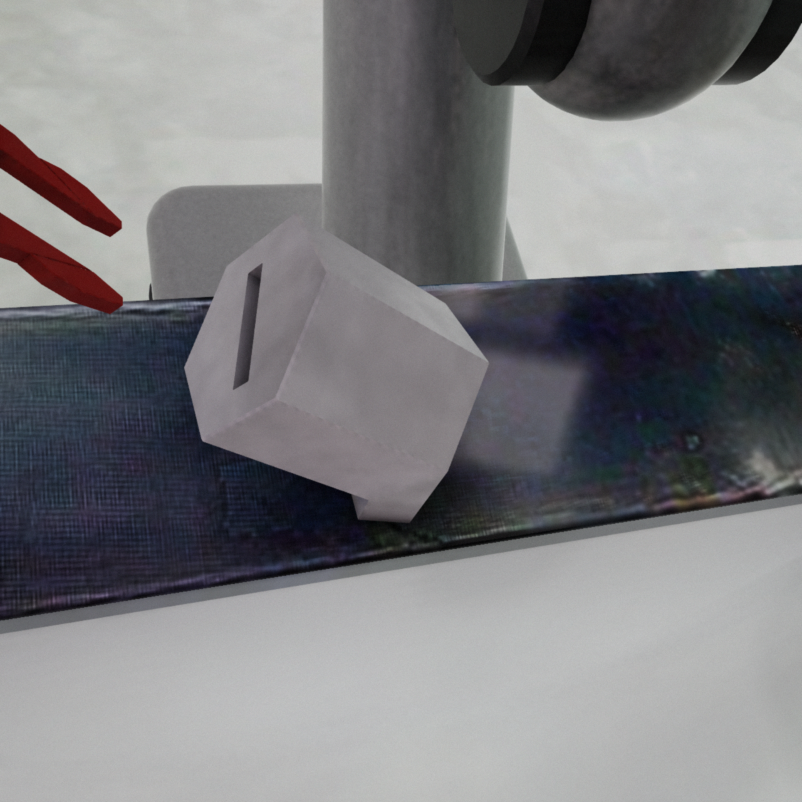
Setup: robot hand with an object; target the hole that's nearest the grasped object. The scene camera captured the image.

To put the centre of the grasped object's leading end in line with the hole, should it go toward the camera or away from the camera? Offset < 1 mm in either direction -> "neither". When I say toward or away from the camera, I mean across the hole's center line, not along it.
neither
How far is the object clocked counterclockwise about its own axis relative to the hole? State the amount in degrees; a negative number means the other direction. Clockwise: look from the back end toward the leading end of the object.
+15
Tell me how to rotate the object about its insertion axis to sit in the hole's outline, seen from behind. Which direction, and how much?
Clockwise, 15 degrees
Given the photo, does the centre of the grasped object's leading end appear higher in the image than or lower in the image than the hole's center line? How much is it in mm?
lower, 0.9 mm
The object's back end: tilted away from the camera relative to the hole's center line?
no
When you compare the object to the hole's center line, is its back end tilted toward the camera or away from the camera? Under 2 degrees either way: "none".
toward
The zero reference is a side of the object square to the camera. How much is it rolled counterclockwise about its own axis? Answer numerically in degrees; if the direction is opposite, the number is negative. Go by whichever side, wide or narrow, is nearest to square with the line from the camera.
-36
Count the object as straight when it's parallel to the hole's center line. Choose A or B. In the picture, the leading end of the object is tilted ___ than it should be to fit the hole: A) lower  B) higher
A
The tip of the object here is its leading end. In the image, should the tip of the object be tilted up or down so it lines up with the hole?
up
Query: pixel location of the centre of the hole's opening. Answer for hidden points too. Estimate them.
x=248, y=324
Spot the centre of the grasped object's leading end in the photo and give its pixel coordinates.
x=116, y=266
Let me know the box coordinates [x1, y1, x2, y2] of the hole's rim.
[232, 262, 262, 390]
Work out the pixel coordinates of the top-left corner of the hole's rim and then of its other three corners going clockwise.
x=248, y=273, x=262, y=262, x=248, y=381, x=232, y=390
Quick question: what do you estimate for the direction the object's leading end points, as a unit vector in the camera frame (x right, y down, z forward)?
[0.52, 0.40, 0.76]
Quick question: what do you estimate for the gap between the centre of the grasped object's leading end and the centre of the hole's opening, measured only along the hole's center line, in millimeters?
31.0 mm
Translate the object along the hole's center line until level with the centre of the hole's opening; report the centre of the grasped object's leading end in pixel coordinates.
x=247, y=328
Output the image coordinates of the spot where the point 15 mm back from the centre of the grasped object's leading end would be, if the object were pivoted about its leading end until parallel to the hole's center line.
x=41, y=230
